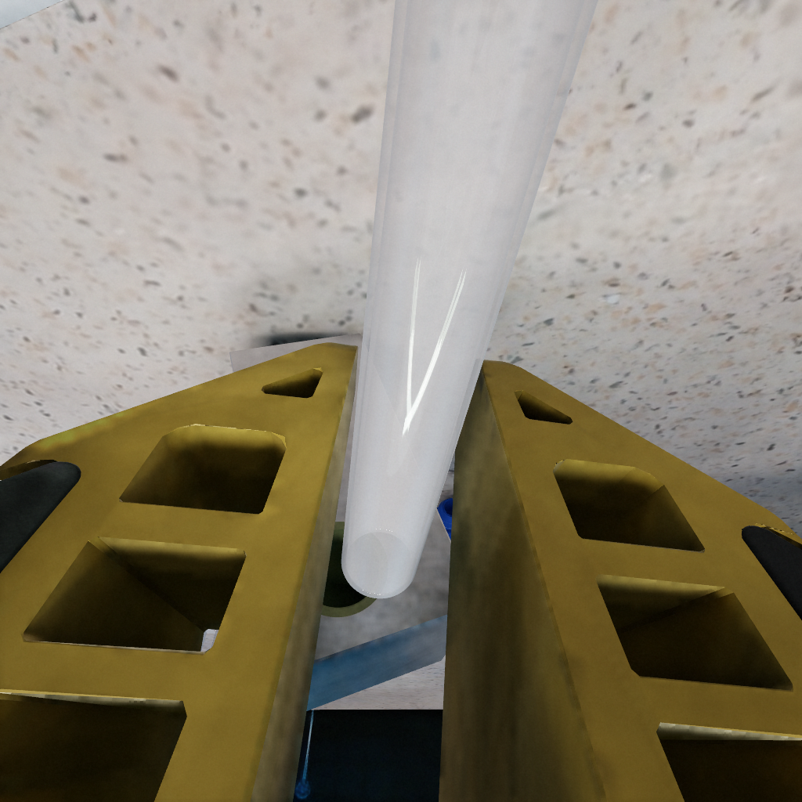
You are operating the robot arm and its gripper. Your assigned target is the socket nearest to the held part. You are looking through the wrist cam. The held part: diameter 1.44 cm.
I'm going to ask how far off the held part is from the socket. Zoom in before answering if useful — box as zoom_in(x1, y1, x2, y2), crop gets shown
zoom_in(210, 360, 560, 710)
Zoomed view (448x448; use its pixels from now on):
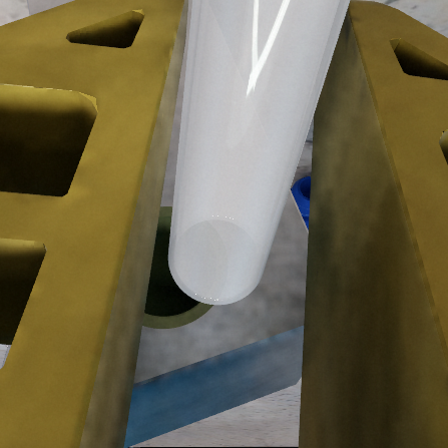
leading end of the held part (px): (216,258)
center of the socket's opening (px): (165,263)
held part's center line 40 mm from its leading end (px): (254,71)
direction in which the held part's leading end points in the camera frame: [-0.13, 0.72, 0.68]
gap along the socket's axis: 14 mm
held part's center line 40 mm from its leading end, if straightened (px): (249,97)
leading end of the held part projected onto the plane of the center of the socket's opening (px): (209,293)
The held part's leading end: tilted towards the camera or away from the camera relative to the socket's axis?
towards
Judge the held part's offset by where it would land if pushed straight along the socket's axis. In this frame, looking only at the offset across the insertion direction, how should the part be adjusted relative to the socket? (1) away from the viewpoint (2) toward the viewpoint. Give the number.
1
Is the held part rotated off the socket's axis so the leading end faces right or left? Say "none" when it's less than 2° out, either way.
none
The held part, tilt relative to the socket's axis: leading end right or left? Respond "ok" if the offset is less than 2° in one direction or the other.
ok
